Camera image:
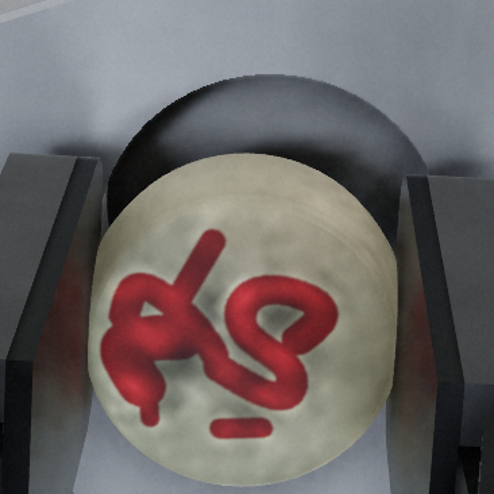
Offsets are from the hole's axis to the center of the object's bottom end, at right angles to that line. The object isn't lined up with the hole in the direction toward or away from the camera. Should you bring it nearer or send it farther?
Nearer
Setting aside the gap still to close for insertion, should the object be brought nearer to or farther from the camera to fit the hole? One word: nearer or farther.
nearer
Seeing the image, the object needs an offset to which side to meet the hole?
The right
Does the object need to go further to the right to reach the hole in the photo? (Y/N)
Y
